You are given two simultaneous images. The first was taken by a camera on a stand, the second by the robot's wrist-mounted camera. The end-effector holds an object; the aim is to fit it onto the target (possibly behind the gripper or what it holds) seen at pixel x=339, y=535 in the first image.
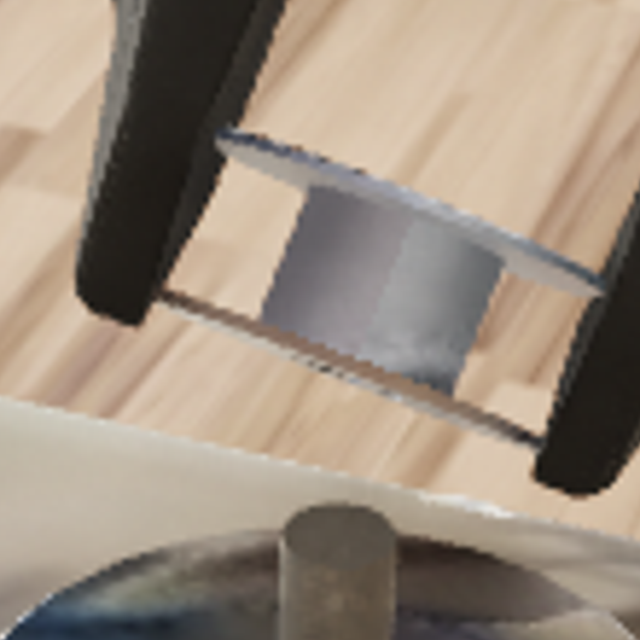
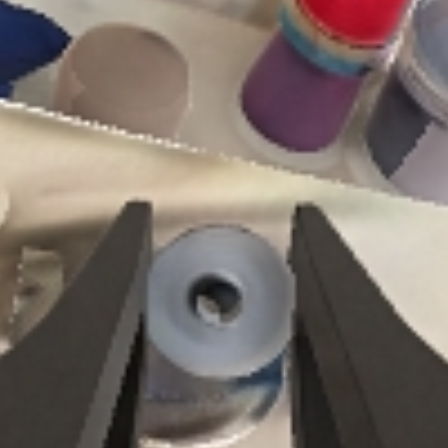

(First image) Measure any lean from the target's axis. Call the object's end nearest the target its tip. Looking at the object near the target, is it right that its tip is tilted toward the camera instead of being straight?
Yes

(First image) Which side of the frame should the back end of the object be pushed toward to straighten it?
Left

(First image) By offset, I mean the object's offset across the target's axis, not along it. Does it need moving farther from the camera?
No.

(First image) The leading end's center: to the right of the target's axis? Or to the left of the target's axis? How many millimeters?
0.0 mm
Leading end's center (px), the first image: [347, 377]
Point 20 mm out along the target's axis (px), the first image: [357, 178]
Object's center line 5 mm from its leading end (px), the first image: [385, 280]
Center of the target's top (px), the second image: [202, 312]
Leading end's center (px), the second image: [219, 294]
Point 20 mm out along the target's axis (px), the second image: [243, 252]
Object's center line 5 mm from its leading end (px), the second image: [220, 299]
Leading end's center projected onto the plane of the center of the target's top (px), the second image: [203, 317]
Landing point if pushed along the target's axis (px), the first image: [339, 525]
